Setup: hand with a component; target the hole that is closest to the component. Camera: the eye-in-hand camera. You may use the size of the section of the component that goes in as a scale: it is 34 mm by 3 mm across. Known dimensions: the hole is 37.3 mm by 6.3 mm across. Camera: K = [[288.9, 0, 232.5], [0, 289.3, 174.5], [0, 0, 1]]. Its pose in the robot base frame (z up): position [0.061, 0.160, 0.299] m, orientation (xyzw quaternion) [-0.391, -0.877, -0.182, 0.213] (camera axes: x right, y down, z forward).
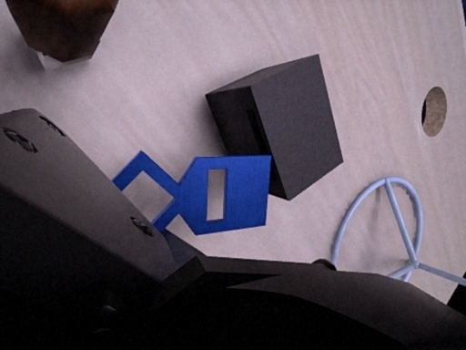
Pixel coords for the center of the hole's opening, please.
(261, 146)

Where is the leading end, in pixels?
(267, 190)

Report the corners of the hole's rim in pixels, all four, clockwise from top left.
(245, 109), (253, 109), (277, 180), (269, 178)

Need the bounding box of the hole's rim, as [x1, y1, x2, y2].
[245, 109, 277, 180]

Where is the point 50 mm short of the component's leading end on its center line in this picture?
(157, 200)

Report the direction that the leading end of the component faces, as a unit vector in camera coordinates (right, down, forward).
[0.91, -0.05, 0.41]

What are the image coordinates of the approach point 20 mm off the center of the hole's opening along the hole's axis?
(228, 165)

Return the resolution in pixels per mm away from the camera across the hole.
1.1

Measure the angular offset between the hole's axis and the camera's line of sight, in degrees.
59 degrees

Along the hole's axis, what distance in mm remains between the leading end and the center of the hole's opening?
9.8 mm

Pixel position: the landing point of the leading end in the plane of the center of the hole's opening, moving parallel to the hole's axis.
(282, 180)

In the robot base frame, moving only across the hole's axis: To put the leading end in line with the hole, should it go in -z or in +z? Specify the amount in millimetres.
-z, 7.3 mm

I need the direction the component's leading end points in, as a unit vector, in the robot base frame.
[-0.68, 0.72, 0.12]

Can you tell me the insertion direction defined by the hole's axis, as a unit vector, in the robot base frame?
[-0.93, 0.37, 0.00]

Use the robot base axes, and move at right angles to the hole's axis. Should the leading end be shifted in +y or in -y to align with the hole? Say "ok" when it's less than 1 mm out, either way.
-y

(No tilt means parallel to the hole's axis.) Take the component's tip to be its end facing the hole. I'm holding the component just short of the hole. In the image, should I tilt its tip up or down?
Up

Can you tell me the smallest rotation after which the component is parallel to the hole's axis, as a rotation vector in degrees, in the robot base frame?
[-3, -6, 25]
